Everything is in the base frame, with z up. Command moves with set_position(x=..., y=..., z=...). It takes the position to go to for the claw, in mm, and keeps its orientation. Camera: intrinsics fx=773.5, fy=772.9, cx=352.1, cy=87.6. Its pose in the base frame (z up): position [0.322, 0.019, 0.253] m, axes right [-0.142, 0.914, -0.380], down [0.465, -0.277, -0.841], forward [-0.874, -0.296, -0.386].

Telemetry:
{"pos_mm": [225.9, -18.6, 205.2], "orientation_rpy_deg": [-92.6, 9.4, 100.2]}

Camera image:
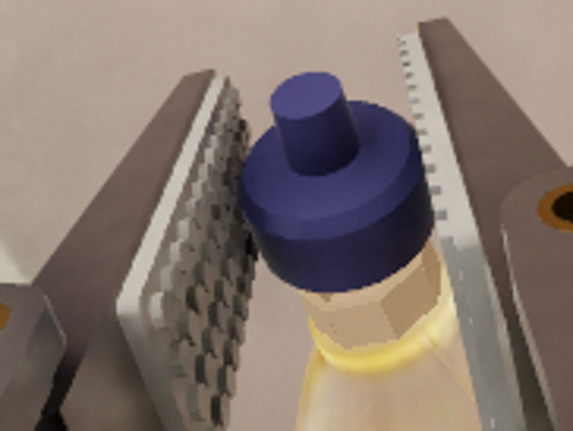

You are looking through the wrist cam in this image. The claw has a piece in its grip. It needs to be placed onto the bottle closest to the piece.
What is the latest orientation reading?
[-92.6, 9.4, 100.2]
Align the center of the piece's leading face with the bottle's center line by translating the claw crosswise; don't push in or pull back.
set_position(x=226.5, y=-19.0, z=205.2)
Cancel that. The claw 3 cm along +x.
set_position(x=255.9, y=-18.6, z=205.2)
